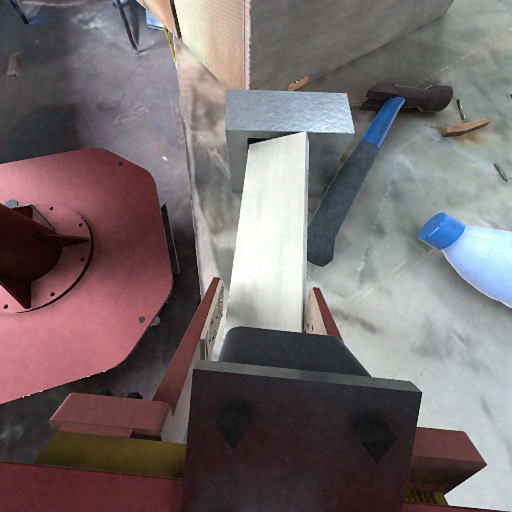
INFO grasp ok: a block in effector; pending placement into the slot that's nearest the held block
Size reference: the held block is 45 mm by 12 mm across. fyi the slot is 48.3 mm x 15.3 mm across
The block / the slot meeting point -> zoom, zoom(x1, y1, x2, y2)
zoom(110, 70, 380, 340)
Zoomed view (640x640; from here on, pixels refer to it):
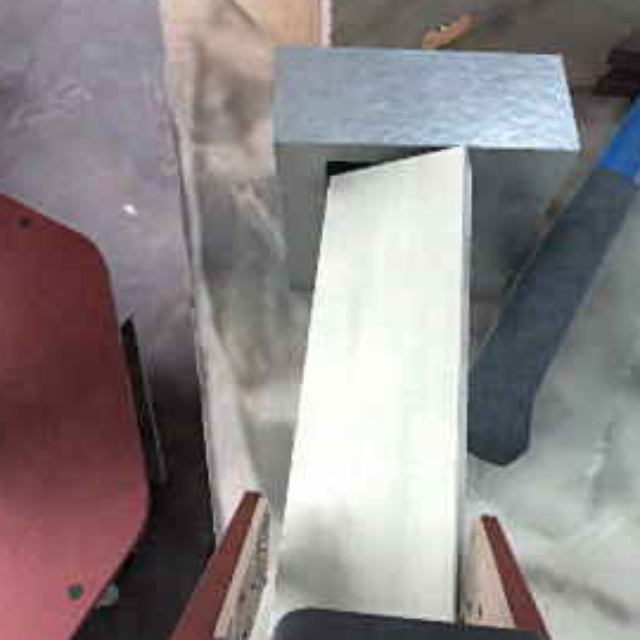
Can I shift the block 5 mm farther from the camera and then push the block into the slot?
Not yet. Swing the block's rear end 6.0° right, pivoting on its leading end. Turn it 23.1° clockwise, as seen from its rear end. Then make that move, and guide it straight in.
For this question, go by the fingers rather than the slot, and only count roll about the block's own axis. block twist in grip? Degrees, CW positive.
-22.7°
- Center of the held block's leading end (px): (399,175)
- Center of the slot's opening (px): (396,181)
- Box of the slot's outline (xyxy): [325, 160, 473, 200]
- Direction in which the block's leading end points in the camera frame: [0.09, -0.94, 0.32]
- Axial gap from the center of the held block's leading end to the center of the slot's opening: 3 mm
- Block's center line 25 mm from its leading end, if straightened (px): (403,237)
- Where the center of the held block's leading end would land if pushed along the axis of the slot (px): (399,168)
